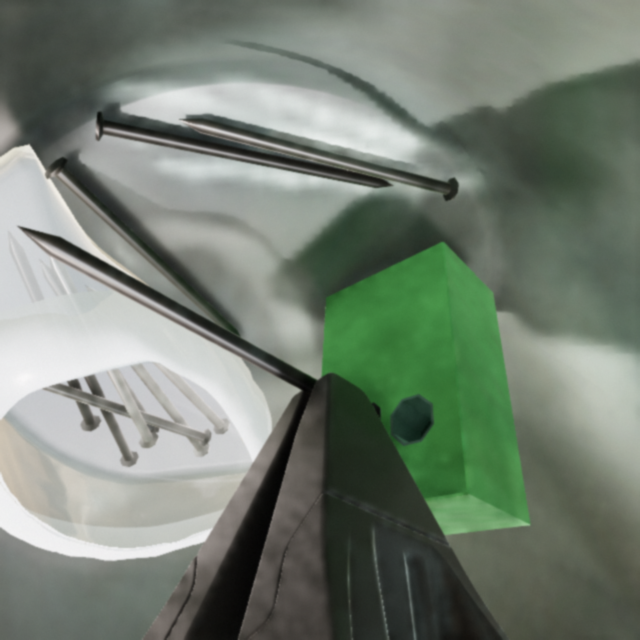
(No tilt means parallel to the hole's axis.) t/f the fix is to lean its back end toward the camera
true

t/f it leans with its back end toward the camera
false

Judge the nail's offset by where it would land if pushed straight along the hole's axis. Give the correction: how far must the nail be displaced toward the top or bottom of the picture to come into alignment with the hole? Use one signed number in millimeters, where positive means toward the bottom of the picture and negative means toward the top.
-4.2 mm

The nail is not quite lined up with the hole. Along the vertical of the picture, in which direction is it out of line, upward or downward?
Downward

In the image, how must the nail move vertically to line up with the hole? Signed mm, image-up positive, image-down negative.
+4.2 mm

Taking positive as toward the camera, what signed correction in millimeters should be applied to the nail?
-1.3 mm
